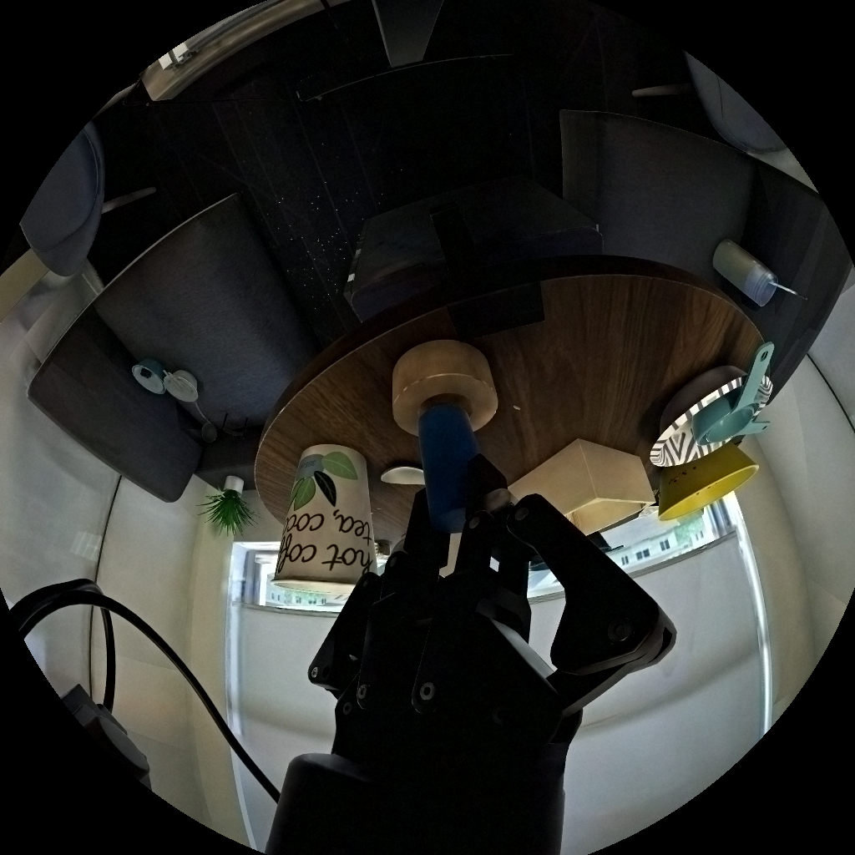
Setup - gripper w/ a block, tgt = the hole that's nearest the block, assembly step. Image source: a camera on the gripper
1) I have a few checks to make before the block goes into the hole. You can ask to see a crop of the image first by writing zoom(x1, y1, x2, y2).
zoom(360, 330, 560, 530)
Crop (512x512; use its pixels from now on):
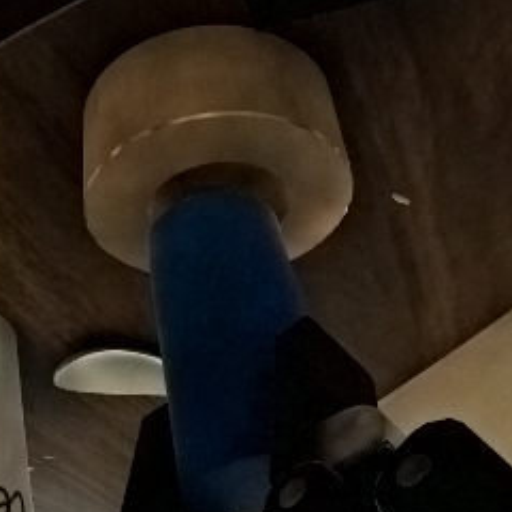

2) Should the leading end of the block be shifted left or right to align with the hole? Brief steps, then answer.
Leading end at [213, 238], hole at [219, 208]
Gap along the axis ≈ 8.1 mm
Pushed straight in, it lands at [209, 209]
Its miss has a component of 9.9 px left
Scale that way ≈ 4.45 px/mm
Offset = 9.9 / 4.45 = 2.2 mm
So: right

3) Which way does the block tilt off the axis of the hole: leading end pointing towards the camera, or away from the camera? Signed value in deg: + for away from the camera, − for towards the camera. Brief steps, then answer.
Leading end at [213, 238]
50 mm back along its center line: [255, 442]
If it were straight, that would be at [236, 455]
The difference has a component of 9.3 px towards the camera
At about 1.8 px/mm, that's 9.3 / 1.8 = 5.2 mm
Its tail end leans asin(5.2 / 50) = 6° that way, so its leading end points away from the camera
So: +6

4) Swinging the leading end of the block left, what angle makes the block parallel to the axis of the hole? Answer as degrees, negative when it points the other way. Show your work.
Leading end at [213, 238]
50 mm back along its center line: [255, 442]
If it were straight, that would be at [236, 455]
The difference has a component of 19.5 px right
At about 5.4 px/mm, that's 19.5 / 5.4 = 3.6 mm
Its tail end leans asin(3.6 / 50) = 4° that way, so its leading end points left
So: -4
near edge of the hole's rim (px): [214, 162]
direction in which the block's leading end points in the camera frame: [-0.12, -0.75, 0.65]
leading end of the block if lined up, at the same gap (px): [223, 237]
